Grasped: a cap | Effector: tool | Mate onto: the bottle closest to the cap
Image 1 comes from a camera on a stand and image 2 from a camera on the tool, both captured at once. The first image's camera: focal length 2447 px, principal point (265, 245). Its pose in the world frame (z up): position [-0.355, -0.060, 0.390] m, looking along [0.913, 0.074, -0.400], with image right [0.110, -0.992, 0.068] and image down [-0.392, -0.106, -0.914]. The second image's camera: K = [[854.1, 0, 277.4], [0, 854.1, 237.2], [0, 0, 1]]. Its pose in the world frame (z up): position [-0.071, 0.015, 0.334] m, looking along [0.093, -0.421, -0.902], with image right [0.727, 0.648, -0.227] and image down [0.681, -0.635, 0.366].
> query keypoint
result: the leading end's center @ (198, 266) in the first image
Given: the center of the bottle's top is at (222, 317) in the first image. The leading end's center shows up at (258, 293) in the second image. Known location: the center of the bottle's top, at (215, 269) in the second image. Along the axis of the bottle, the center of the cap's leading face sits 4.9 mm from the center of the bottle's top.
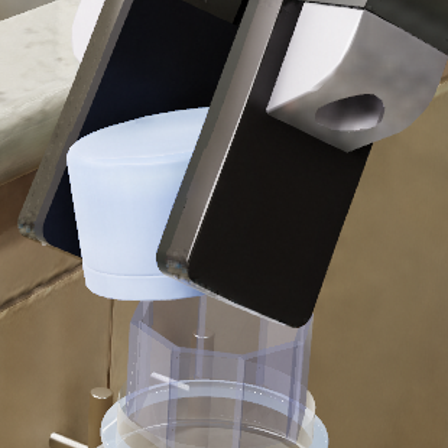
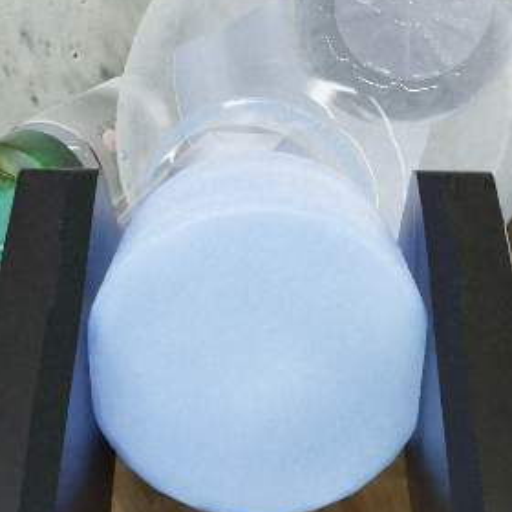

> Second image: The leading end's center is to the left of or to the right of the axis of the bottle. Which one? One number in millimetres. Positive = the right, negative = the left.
6

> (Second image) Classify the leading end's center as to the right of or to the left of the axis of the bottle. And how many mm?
6 mm right

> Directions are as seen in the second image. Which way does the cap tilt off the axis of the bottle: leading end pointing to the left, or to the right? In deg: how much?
14° left

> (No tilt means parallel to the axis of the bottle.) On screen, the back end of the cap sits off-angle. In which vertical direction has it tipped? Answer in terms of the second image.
Up
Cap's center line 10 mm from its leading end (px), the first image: (186, 194)
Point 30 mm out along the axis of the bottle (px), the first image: (237, 104)
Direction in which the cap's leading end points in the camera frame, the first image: [0.15, 0.96, 0.25]
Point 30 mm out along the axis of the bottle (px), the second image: (103, 421)
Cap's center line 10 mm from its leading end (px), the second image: (259, 331)
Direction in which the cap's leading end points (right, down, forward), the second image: [-0.02, -0.29, 0.96]
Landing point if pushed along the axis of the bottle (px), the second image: (270, 273)
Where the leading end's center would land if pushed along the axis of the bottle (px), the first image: (195, 300)

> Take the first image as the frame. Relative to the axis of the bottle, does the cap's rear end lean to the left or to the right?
Left

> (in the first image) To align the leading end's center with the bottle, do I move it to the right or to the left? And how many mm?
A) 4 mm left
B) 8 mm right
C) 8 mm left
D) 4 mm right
D

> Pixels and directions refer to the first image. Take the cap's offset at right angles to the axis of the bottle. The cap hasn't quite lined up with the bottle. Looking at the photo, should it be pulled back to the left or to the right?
It should be pulled back to the right.
